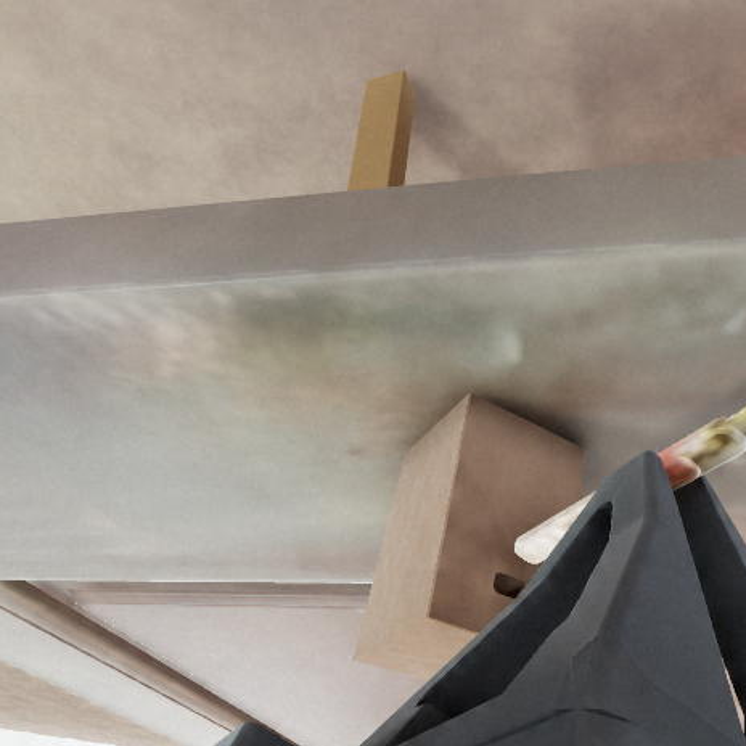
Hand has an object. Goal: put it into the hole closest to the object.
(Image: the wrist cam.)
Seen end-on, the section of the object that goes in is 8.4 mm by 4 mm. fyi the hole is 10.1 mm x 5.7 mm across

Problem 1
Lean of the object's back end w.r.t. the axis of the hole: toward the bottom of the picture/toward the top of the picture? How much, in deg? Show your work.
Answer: Leading end at [523, 553]
50 mm back along its center line: [650, 480]
If it were straight, that would be at [653, 476]
The difference has a component of 2.2 px toward the bottom of the picture
At about 4.73 px/mm, that's 2.2 / 4.73 = 0.5 mm
Its back end leans asin(0.5 / 50) = 1° that way, so its leading end points toward the top of the picture
Answer: down, 1°
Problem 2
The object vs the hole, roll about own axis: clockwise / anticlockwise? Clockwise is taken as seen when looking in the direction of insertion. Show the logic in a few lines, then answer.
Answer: Across its leading end, its midline runs from [512, 545] to [533, 561]
Matched to the hole, that would run from [511, 548] to [534, 557]
So it's rolled about 17° clockwise
Answer: clockwise
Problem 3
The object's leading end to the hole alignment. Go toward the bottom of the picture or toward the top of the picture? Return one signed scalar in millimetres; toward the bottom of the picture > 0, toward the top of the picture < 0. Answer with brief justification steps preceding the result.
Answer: Leading end at [523, 553], hole at [510, 586]
Gap along the axis ≈ 8.1 mm
Pushed straight in, it lands at [506, 562]
Its miss has a component of 22.5 px toward the top of the picture
Scale that way ≈ 3.81 px/mm
Offset = 22.5 / 3.81 = 5.9 mm
Answer: 5.9
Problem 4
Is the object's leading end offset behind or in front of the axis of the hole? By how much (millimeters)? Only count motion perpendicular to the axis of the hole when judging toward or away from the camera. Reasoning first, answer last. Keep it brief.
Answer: Leading end at [523, 553], hole at [510, 586]
Gap along the axis ≈ 8.1 mm
Pushed straight in, it lands at [506, 562]
Its miss has a component of 7.5 px away from the viewer
Scale that way ≈ 2.97 px/mm
Offset = 7.5 / 2.97 = 2.5 mm
Answer: behind, 2.5 mm
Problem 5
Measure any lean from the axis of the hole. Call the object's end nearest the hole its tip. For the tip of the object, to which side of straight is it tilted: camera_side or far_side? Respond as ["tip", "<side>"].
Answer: ["tip", "far_side"]
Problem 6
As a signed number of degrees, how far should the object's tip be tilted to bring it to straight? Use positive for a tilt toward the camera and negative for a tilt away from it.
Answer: +2°
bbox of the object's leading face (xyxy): [511, 541, 534, 565]
